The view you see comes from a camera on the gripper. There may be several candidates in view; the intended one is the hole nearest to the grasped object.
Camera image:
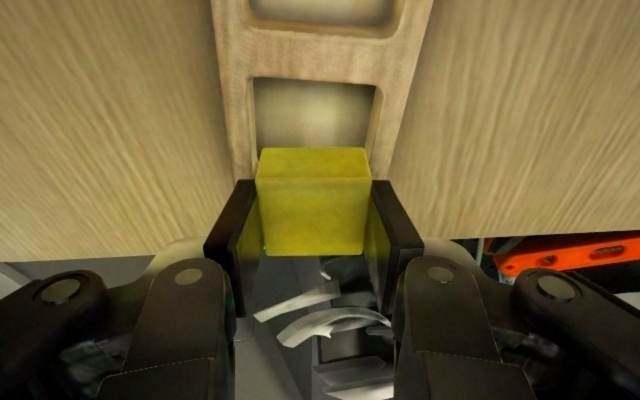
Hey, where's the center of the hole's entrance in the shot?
(312, 140)

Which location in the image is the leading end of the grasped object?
(313, 186)

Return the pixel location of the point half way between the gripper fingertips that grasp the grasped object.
(314, 203)

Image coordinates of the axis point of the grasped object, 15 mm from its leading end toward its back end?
(313, 216)

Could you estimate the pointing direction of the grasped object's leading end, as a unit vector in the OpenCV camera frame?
[-0.02, -0.63, 0.78]

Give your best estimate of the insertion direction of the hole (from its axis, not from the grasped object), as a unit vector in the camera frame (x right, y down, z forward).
[-0.02, -0.67, 0.75]

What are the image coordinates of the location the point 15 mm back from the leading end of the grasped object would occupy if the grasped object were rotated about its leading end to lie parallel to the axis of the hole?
(313, 218)

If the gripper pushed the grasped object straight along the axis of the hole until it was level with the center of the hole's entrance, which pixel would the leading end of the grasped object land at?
(313, 175)

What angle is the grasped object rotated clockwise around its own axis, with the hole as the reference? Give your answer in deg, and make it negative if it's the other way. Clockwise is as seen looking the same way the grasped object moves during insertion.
-4

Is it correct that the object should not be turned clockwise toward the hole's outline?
No

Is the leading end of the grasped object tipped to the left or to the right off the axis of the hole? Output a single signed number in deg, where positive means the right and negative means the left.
0

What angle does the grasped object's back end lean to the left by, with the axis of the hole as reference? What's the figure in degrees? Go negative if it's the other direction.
0

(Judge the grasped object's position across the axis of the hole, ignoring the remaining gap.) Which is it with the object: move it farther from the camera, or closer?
Move it closer to the camera, 14 mm.

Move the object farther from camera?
No

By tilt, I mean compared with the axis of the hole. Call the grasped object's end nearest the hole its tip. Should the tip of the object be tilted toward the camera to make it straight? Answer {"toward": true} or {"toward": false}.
{"toward": true}

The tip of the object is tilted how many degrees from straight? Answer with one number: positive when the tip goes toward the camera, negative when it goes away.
-3°

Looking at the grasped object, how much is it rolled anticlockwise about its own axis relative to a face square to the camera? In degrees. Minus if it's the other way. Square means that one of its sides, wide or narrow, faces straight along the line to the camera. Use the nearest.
0
